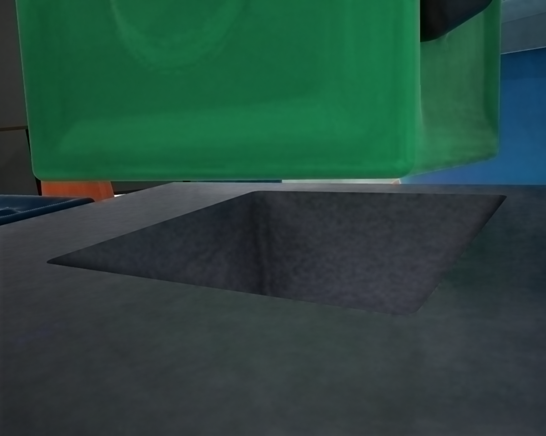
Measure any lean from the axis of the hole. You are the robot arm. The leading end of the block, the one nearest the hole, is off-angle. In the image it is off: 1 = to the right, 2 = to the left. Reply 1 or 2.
2
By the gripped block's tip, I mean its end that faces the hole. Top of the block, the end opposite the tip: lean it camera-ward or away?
Camera-ward
